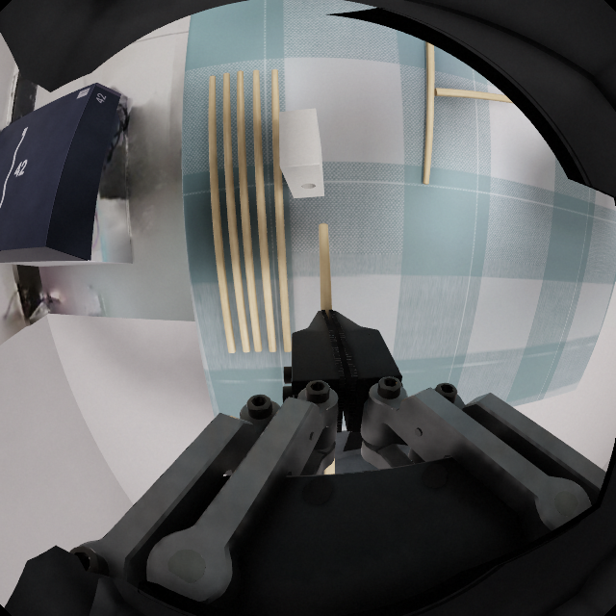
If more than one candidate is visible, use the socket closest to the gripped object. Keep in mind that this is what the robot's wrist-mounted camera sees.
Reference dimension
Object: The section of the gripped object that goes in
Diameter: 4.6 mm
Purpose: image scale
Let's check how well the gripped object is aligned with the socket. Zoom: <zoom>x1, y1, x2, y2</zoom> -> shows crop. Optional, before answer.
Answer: <zoom>240, 160, 380, 300</zoom>
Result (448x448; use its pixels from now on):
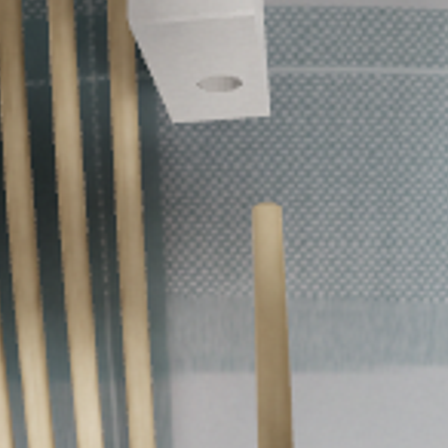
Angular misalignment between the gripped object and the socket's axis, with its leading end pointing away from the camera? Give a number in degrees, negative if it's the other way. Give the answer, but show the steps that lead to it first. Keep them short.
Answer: If it were straight, the gripped object would be seen about 74° from end-on
It's seen about 76° from end-on
Its rear end leans 76 - 74 = 2° further from the camera, so its leading end points nearer to the camera
Answer: -2
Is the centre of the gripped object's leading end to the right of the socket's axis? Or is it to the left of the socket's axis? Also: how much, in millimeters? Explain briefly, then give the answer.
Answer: Leading end at x=266, y=204, socket at x=220, y=83
Gap along the axis ≈ 18.8 mm
Pushed straight in, it lands at x=259, y=82
Its miss has a component of 39.5 px to the right
Scale that way ≈ 6.91 px/mm
Offset = 39.5 / 6.91 = 5.7 mm
Answer: right, 5.7 mm
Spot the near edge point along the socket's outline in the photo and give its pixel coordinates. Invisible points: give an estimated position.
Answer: x=219, y=75
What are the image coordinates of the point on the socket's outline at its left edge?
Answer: x=197, y=85
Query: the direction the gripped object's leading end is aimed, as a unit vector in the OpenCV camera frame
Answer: [-0.03, -1.00, -0.04]
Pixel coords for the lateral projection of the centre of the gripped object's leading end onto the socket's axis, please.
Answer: x=225, y=205
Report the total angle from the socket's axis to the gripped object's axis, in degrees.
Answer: 2 deg
